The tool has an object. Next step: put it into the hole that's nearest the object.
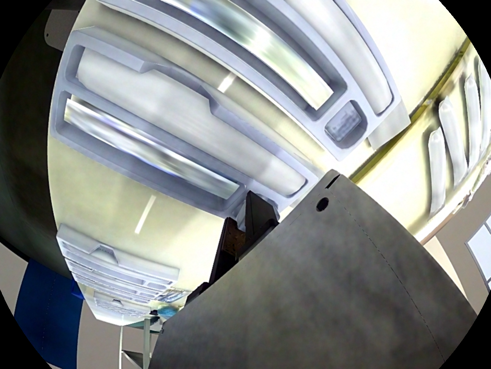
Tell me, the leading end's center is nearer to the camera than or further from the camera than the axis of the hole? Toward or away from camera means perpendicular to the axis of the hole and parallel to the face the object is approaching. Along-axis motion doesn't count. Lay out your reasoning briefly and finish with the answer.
Leading end at (255, 212), hole at (255, 210)
Gap along the axis ≈ 4.7 mm
Pushed straight in, it lands at (254, 208)
Its miss has a component of 2.0 px nearer to the camera
Scale that way ≈ 0.65 px/mm
Offset = 2.0 / 0.65 = 3.1 mm
Final answer: nearer
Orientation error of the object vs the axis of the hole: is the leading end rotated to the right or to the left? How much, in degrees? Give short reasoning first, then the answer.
Leading end at (255, 212)
10 mm back along its center line: (257, 218)
If it were straight, that would be at (257, 220)
The difference has a component of 0.5 px to the right
At about 1.09 px/mm, that's 0.5 / 1.09 = 0.5 mm
Its back end leans asin(0.5 / 10) = 3° that way, so its leading end points to the left
Final answer: left, 3°
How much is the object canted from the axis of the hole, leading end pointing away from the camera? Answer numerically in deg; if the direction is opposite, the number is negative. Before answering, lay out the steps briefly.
Leading end at (255, 212)
10 mm back along its center line: (257, 218)
If it were straight, that would be at (257, 220)
The difference has a component of 1.2 px nearer to the camera
At about 0.65 px/mm, that's 1.2 / 0.65 = 1.8 mm
Its back end leans asin(1.8 / 10) = 10° that way, so its leading end points further from the camera
Final answer: 10
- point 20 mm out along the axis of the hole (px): (259, 226)
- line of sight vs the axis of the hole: 50°
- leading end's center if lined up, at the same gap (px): (256, 214)
